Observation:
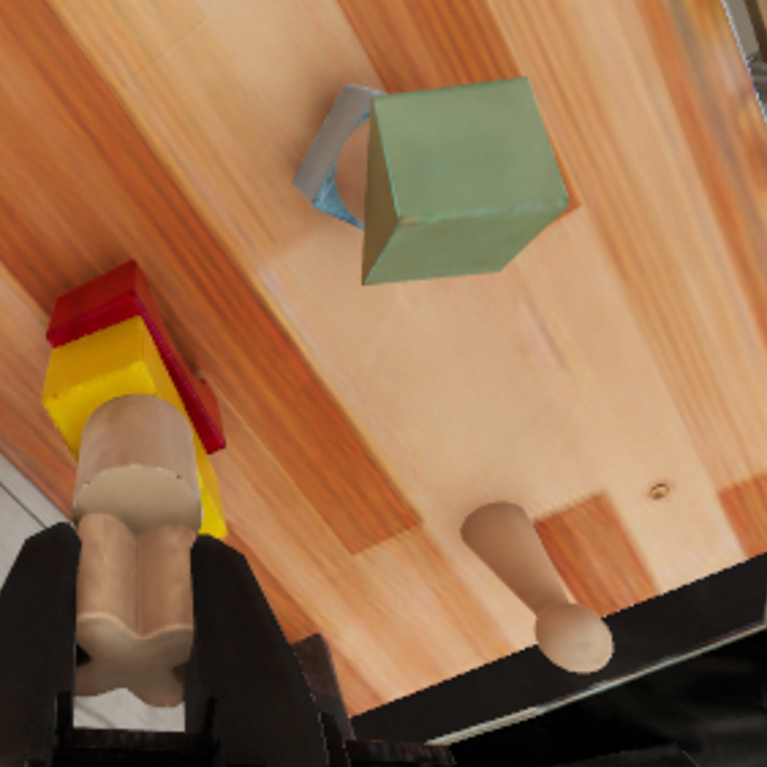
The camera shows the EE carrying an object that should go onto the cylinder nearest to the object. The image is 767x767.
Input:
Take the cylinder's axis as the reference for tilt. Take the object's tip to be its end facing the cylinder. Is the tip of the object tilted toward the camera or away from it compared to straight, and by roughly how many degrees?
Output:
Toward the camera, 5°
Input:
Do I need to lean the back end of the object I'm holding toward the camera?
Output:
Yes.
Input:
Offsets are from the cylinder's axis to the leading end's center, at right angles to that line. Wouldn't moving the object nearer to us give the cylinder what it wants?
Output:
Yes
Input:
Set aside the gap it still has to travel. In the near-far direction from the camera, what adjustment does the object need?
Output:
Move it nearer the camera.
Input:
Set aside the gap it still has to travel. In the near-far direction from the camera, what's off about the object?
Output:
It's too far from the camera.
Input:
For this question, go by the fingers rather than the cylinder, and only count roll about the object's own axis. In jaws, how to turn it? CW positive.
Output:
-8°
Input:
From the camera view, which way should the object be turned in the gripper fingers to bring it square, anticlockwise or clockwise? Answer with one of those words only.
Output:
anticlockwise
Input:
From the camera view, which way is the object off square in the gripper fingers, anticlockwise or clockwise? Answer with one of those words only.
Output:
clockwise
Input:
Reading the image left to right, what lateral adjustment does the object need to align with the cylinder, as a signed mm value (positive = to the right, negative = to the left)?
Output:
+1.5 mm
